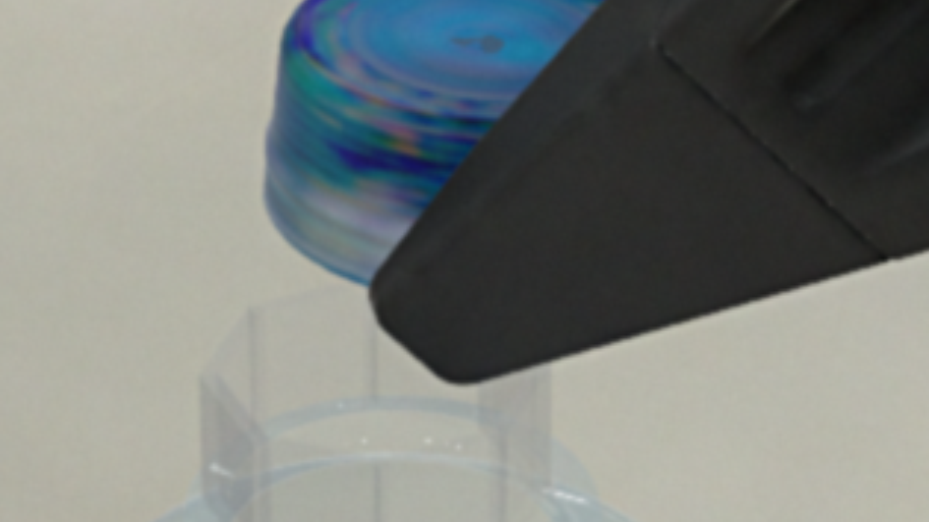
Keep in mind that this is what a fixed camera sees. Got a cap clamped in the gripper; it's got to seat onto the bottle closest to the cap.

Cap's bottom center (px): [463, 214]
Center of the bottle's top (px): [375, 369]
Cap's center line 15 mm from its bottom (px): [481, 46]
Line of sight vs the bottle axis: 57°
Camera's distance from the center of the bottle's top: 51.4 cm
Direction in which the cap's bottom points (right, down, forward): [-0.07, 0.86, 0.50]
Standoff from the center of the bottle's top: 5.0 mm
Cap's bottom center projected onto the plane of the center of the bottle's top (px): [463, 266]

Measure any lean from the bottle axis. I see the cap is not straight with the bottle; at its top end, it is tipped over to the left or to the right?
It is tipped to the right.

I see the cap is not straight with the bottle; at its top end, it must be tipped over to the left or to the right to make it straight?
It must be tipped to the left.

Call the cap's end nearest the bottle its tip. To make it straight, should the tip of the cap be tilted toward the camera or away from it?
The tip should be tilted 5° away from the camera.

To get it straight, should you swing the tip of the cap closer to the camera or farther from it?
farther

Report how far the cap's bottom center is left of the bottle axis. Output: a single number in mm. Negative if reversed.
-7.0

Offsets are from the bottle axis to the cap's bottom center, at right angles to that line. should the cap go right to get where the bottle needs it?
no

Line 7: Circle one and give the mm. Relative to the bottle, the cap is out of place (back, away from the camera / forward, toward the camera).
Back, away from the camera, 14.9 mm

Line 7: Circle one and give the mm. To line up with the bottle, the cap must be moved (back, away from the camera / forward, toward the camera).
Forward, toward the camera, 14.9 mm
